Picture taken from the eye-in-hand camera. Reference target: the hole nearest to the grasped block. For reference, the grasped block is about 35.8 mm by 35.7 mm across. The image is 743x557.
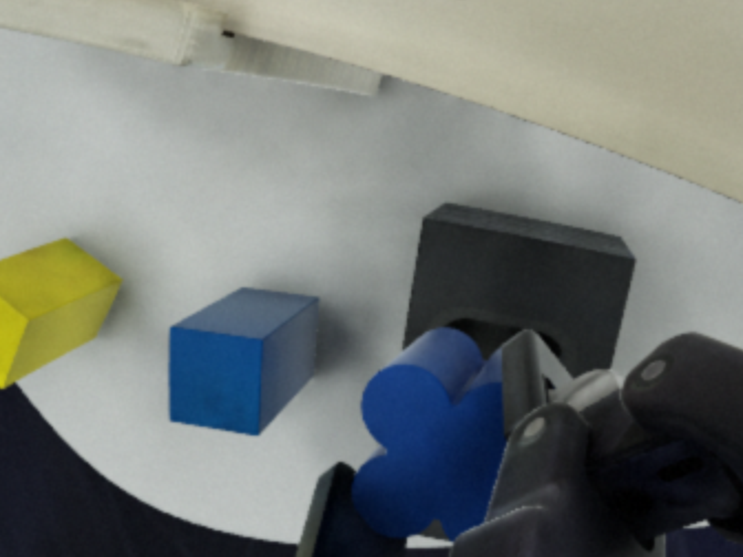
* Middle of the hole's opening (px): (492, 387)
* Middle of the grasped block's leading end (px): (477, 408)
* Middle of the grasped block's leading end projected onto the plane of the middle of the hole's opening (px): (488, 363)
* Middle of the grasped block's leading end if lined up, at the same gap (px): (482, 436)

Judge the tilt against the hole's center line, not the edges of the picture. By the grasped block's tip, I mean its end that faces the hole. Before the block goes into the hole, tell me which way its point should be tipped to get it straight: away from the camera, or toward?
Toward

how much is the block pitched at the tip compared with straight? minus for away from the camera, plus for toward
-3.0°

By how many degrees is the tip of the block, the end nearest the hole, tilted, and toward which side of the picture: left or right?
4.6° to the right

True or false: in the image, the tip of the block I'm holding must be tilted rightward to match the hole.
False

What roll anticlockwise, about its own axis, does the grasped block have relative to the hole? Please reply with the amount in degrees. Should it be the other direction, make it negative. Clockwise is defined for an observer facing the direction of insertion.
1.2

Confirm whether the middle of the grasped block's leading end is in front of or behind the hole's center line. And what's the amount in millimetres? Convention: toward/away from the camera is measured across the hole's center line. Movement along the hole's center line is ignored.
In front, 6.7 mm

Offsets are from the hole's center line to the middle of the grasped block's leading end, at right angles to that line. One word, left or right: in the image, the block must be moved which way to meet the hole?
right
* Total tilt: 5.5 deg
